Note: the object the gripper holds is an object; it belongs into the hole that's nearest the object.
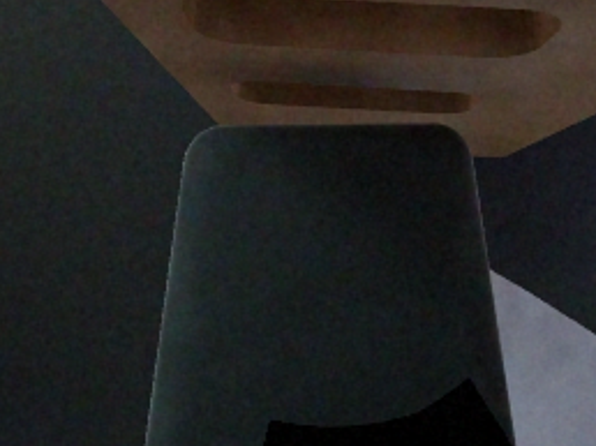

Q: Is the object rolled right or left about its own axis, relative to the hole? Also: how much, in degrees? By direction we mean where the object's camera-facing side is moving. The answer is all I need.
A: left, 1°
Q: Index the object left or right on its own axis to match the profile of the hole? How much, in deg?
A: right, 1°
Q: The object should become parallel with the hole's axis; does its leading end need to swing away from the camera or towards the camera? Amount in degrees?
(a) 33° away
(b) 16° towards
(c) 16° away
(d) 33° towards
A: b
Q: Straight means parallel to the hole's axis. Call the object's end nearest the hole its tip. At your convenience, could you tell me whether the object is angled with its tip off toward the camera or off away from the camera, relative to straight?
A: Away
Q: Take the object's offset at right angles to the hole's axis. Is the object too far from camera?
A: No
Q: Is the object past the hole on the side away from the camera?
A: No
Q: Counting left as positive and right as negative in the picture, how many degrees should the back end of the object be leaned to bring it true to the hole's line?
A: 4°
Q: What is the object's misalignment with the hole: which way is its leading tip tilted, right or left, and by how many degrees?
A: Left, 4 degrees
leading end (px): [328, 136]
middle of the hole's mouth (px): [354, 98]
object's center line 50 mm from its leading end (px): [330, 367]
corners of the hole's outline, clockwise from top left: [226, 79], [488, 94], [465, 115], [240, 102]
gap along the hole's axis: 14 mm
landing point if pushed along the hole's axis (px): [331, 82]
